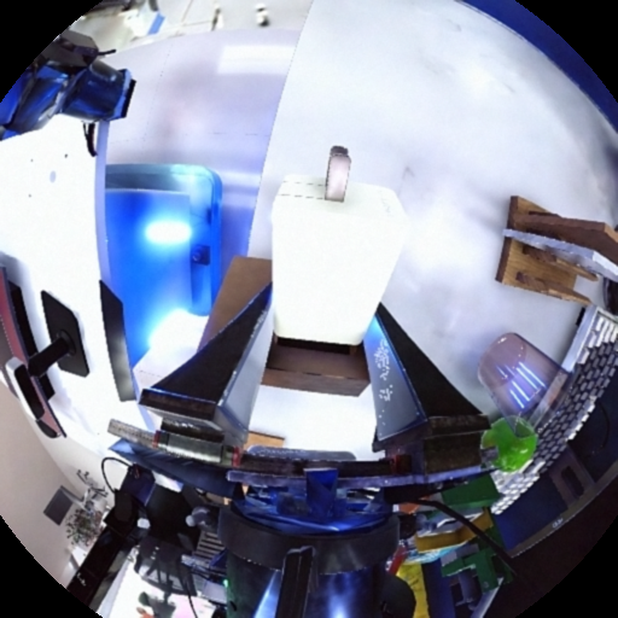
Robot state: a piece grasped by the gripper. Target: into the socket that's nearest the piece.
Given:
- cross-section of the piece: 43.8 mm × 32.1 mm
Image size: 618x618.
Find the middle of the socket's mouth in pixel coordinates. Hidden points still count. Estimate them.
(317, 324)
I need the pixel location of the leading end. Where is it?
(319, 315)
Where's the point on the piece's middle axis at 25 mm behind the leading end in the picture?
(326, 279)
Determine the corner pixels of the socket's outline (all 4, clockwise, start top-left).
(282, 296), (356, 306), (356, 355), (272, 344)
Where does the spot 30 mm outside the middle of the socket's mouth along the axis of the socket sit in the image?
(325, 289)
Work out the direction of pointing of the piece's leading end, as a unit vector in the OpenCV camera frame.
[-0.09, 0.65, 0.75]
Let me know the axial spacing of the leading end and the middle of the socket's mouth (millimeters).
11.6
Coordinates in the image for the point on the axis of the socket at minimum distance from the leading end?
(320, 312)
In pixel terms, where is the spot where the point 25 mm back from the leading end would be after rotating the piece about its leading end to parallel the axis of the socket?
(326, 283)
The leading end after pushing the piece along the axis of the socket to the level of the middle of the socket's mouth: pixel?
(316, 327)
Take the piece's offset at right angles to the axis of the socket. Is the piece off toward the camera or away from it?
toward
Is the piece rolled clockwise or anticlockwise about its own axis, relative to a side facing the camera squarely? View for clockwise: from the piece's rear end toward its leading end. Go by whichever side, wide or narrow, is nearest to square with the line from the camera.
Anticlockwise
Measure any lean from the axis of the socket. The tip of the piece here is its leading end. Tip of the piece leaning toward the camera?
Yes
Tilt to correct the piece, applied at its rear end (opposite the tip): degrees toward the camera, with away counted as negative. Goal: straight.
5°
